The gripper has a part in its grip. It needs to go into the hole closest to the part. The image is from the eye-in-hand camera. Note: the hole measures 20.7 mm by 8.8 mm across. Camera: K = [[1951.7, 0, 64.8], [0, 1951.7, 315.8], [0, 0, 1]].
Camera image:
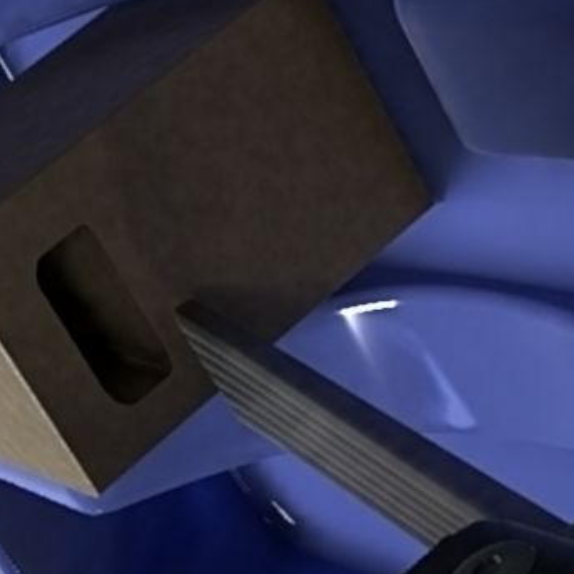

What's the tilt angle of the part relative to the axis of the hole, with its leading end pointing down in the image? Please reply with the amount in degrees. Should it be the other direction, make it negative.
-7
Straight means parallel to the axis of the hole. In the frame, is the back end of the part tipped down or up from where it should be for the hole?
down
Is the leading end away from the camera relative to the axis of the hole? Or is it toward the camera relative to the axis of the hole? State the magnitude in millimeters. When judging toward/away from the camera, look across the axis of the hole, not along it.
8.6 mm away
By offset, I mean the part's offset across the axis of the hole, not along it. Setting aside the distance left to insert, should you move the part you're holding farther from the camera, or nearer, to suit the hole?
Nearer
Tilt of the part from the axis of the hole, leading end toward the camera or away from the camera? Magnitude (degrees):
12 degrees away
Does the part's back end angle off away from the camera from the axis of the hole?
No
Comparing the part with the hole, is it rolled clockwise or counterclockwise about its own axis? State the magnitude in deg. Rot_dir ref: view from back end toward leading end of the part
0 degrees
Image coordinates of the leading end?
[212, 359]
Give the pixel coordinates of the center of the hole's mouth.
[103, 319]
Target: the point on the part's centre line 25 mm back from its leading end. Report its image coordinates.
[294, 411]
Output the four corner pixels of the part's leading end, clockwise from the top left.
[166, 310], [188, 295], [258, 407], [237, 422]
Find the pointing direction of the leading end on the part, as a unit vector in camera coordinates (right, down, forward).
[-0.24, -0.18, 0.96]
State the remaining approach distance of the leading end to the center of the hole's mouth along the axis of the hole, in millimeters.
9.9 mm
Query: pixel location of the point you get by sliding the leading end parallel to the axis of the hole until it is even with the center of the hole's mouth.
[166, 348]
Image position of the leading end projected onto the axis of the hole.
[148, 329]
